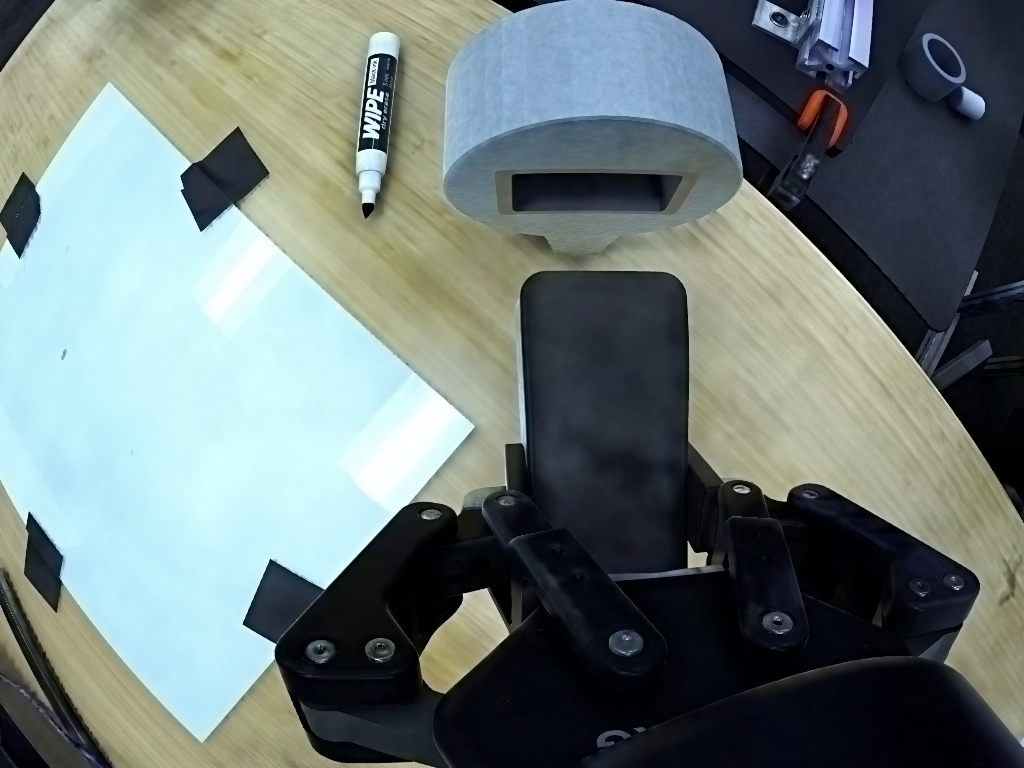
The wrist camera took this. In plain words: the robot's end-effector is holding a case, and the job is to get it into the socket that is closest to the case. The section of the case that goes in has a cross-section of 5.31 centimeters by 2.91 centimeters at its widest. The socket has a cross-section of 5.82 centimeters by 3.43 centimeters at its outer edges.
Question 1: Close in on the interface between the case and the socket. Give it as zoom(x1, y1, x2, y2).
zoom(280, 30, 870, 620)
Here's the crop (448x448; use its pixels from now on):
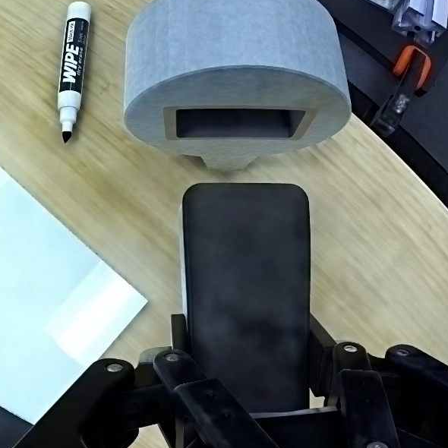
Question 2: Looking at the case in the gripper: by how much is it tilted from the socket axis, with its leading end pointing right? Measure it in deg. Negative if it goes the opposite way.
0
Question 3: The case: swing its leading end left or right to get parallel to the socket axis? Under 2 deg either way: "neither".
neither
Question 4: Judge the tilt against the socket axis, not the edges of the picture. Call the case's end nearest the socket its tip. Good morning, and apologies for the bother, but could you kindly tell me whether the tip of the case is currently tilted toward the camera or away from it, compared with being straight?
Away
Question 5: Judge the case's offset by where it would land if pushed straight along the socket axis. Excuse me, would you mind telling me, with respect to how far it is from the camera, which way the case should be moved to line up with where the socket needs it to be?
Farther from the camera
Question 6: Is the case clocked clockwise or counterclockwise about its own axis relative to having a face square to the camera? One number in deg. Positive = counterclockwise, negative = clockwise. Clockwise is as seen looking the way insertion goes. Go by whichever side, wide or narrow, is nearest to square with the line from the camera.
-10
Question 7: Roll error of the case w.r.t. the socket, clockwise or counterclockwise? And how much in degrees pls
3 deg clockwise
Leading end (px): (241, 189)
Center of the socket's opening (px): (238, 124)
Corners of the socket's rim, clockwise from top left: (173, 109), (309, 110), (291, 138), (177, 137)
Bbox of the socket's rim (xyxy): [173, 109, 309, 138]
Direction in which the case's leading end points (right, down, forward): [-0.01, -1.00, 0.07]
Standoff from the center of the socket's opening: 33 mm
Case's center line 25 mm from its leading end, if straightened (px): (243, 247)
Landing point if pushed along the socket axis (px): (237, 118)
